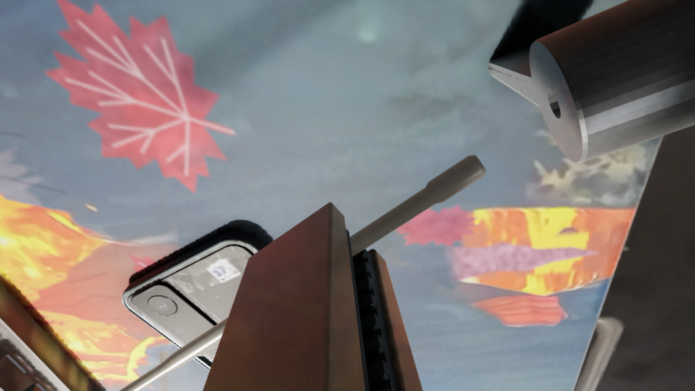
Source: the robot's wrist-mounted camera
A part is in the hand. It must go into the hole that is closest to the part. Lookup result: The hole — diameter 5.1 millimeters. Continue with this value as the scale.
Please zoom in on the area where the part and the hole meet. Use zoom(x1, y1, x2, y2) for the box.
zoom(280, 0, 660, 380)
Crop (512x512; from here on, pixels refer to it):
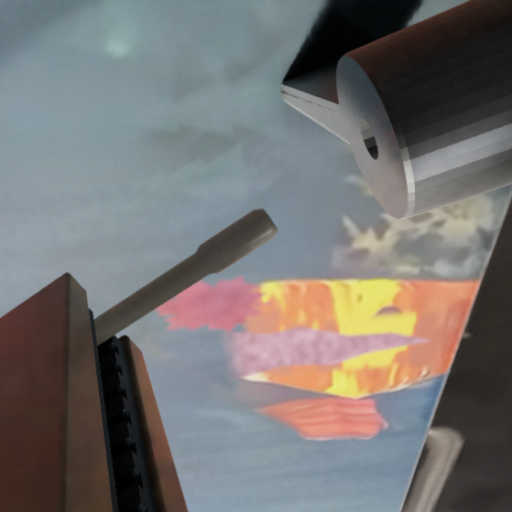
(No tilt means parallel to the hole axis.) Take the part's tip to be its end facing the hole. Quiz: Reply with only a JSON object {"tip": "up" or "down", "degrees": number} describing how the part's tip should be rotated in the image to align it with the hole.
{"tip": "down", "degrees": 14}
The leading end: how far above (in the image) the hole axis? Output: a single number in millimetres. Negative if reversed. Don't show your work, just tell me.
-5.0
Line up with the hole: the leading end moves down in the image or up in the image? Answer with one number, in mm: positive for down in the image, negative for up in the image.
-5.0
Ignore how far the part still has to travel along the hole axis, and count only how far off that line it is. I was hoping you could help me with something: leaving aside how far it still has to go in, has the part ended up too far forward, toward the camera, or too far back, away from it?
back
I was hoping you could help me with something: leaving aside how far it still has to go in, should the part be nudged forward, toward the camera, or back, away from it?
forward
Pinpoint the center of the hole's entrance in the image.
(368, 139)
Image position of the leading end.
(270, 219)
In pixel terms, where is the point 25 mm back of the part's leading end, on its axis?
(109, 323)
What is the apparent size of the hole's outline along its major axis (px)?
43 px
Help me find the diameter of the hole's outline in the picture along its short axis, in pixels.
12 px
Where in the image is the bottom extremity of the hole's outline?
(376, 160)
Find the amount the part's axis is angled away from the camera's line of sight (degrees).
86 degrees
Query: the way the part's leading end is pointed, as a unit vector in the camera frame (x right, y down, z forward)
[0.80, -0.55, -0.24]
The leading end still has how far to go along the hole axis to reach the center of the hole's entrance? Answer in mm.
12.9 mm
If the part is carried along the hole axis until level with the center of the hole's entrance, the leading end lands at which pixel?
(378, 181)
